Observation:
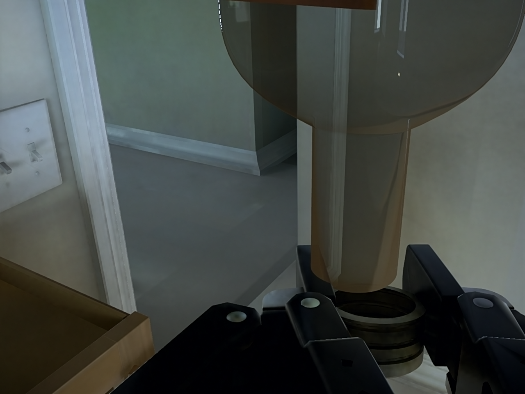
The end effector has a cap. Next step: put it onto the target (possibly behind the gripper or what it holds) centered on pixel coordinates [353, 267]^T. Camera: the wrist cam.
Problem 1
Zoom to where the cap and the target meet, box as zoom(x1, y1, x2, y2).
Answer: zoom(280, 160, 510, 390)
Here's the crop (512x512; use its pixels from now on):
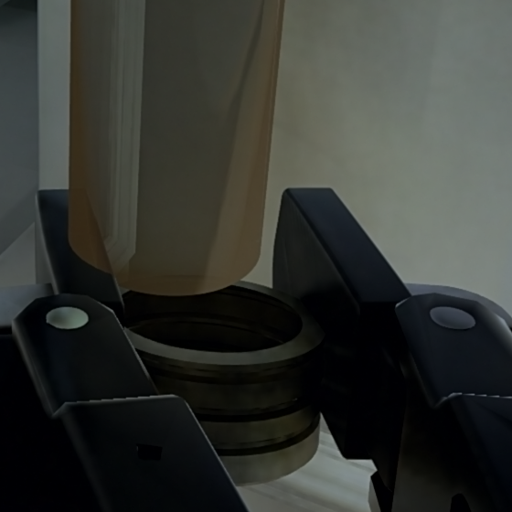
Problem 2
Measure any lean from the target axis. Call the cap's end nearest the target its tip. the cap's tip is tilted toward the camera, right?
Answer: no
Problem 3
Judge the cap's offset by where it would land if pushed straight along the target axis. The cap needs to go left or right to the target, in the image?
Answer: Left
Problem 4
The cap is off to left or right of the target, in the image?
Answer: Right
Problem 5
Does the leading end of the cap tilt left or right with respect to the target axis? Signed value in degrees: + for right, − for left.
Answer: -1
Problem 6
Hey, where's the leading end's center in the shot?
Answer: [206, 313]
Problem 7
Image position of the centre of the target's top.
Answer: [163, 239]
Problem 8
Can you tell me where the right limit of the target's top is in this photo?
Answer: [261, 248]
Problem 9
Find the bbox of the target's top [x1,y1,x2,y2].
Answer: [68, 190, 261, 295]
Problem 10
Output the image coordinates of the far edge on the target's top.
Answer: [167, 190]
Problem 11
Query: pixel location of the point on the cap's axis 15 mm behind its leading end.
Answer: [201, 417]
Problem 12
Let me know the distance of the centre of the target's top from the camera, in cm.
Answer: 15.3 cm
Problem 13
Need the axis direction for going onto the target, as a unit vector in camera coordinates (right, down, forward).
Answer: [-0.03, -0.90, -0.43]
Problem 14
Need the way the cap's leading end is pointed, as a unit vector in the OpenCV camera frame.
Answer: [0.00, -0.98, -0.19]
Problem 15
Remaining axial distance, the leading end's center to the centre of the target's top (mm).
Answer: 10.9 mm
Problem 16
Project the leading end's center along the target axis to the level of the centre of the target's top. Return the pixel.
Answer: [211, 245]
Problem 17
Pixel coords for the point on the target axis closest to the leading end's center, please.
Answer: [159, 307]
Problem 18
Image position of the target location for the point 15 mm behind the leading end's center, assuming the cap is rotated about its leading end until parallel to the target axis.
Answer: [199, 401]
